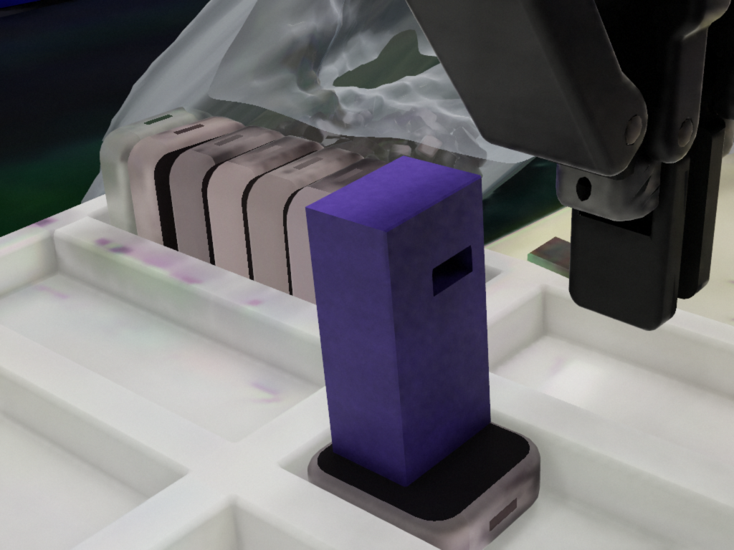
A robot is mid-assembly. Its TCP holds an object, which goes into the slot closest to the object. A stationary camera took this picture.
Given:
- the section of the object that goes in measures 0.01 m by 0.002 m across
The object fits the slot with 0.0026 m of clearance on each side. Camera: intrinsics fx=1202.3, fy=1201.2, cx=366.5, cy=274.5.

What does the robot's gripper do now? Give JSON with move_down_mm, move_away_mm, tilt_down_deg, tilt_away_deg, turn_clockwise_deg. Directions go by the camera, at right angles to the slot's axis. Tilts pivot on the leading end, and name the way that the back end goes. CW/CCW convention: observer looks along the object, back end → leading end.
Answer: {"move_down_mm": 10.7, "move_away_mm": 4.9, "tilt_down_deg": -6, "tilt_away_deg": -1, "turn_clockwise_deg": 1}
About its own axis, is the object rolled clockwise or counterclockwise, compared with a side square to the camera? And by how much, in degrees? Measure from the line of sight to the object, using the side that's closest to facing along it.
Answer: counterclockwise, 35 degrees
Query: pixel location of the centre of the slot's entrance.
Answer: (452, 270)
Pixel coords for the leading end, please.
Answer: (541, 248)
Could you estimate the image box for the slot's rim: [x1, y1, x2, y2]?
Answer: [431, 244, 472, 296]
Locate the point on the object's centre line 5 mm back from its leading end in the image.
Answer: (559, 255)
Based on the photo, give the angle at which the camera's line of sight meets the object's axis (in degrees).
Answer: 61 degrees
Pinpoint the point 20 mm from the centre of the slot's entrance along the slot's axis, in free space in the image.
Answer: (522, 292)
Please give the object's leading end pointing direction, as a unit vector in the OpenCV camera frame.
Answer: [-0.73, -0.35, 0.59]
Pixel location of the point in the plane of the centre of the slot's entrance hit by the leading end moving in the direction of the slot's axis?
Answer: (455, 223)
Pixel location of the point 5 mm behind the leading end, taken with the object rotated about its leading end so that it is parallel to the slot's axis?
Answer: (560, 253)
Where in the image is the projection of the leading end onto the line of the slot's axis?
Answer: (537, 297)
